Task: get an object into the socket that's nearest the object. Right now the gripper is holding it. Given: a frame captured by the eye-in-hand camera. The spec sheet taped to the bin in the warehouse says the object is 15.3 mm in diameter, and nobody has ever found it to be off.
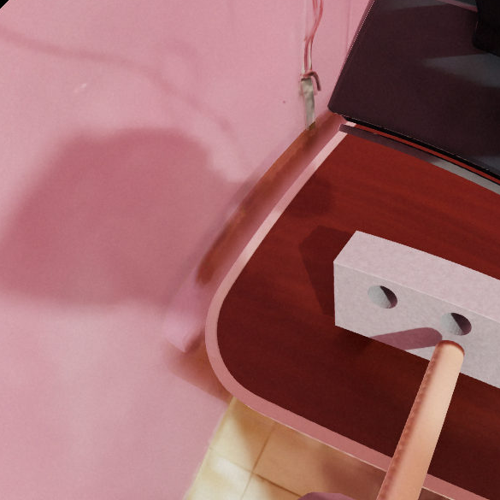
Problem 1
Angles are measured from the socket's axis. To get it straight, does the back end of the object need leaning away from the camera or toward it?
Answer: Away from the camera
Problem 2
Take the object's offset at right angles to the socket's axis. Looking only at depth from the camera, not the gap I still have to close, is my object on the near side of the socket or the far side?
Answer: It's on the far side.
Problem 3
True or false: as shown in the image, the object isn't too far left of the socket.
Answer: True
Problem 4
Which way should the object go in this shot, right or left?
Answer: It should go left.
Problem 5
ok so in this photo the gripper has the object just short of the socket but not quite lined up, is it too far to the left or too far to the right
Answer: too far to the right
